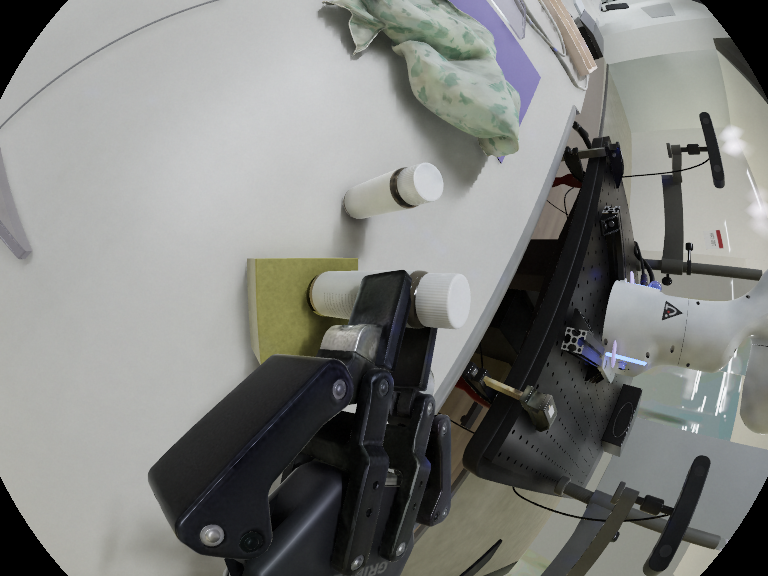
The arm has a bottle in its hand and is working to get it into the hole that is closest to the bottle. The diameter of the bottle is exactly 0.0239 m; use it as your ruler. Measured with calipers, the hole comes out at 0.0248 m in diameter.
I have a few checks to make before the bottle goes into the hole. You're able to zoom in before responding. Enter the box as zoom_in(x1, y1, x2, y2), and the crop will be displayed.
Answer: zoom_in(250, 170, 500, 420)
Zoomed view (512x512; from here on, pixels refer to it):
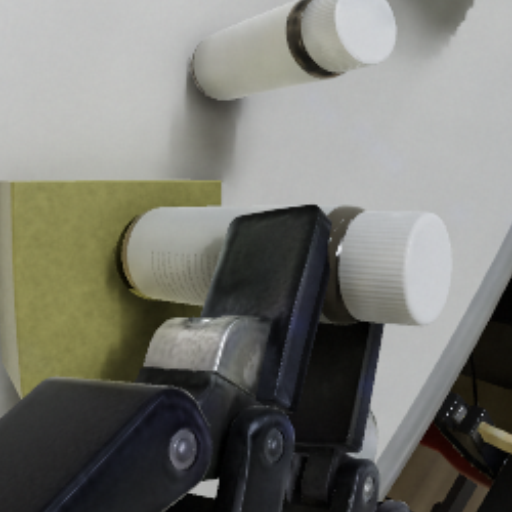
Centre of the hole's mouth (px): [158, 255]
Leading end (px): [154, 253]
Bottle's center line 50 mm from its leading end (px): [309, 262]
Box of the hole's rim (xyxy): [115, 209, 199, 299]
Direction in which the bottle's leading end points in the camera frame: [-0.77, -0.03, 0.63]
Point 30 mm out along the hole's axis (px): [208, 270]
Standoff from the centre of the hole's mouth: 4 mm
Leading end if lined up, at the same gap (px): [164, 256]
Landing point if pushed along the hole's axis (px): [148, 251]
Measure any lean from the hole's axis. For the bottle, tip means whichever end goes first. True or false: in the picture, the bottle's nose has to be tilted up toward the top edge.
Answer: True
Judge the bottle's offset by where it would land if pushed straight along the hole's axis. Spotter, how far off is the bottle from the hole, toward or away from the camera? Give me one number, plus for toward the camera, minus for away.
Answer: +3 mm
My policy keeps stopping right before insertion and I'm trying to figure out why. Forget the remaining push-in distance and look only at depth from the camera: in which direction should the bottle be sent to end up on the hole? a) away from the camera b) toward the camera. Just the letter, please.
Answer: a
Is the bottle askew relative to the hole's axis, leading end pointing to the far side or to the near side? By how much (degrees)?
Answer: Near side, 16 degrees
